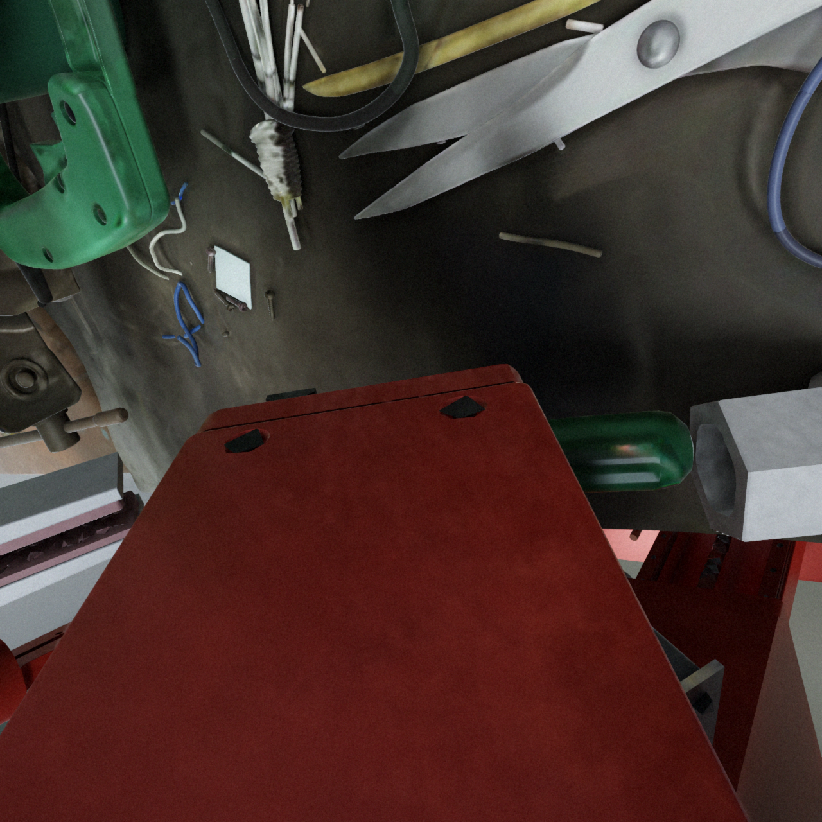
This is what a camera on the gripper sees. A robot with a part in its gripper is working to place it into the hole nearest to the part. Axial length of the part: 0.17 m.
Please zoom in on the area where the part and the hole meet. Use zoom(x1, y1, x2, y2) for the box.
zoom(500, 340, 790, 630)
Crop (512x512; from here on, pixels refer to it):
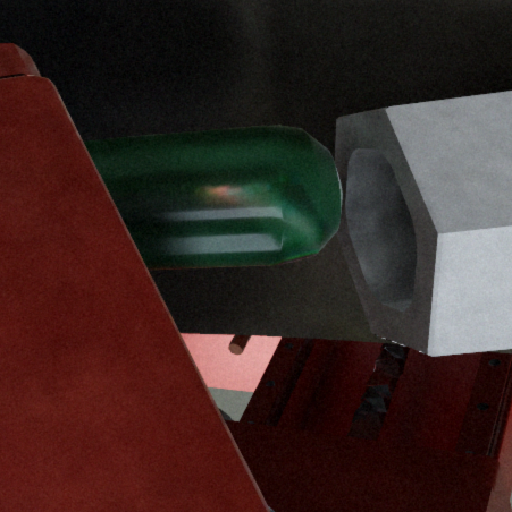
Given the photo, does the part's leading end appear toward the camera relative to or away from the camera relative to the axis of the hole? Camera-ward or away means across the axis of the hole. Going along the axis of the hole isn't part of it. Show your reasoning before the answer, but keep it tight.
Leading end at (338, 190), hole at (378, 227)
Gap along the axis ≈ 4.3 mm
Pushed straight in, it lands at (362, 187)
Its miss has a component of 8.1 px away from the camera
Scale that way ≈ 2.06 px/mm
Offset = 8.1 / 2.06 = 3.9 mm
So: away
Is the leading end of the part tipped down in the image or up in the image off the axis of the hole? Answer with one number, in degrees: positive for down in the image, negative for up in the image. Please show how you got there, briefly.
Leading end at (338, 190)
30 mm back along its center line: (168, 200)
If it were straight, that would be at (171, 210)
The difference has a component of 10.9 px up in the image
At about 5.28 px/mm, that's 10.9 / 5.28 = 2.1 mm
Its back end leans asin(2.1 / 30) = 4° that way, so its leading end points down in the image
So: 4
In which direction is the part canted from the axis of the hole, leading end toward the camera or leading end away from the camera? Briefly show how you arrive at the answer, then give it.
Leading end at (338, 190)
30 mm back along its center line: (168, 200)
If it were straight, that would be at (171, 210)
The difference has a component of 2.5 px away from the camera
At about 0.94 px/mm, that's 2.5 / 0.94 = 2.7 mm
Its back end leans asin(2.7 / 30) = 5° that way, so its leading end points toward the camera
So: toward
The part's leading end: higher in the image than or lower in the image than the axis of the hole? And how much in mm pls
higher, 7.6 mm
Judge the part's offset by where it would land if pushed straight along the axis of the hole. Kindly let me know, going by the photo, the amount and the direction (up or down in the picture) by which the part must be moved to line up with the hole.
Down, 7.6 mm
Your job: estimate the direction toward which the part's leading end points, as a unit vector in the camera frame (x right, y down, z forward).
[0.97, -0.08, -0.23]
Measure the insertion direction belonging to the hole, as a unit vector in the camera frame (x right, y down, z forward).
[0.98, -0.13, -0.13]
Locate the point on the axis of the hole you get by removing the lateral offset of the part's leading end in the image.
(353, 230)
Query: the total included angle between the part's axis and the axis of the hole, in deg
6 deg
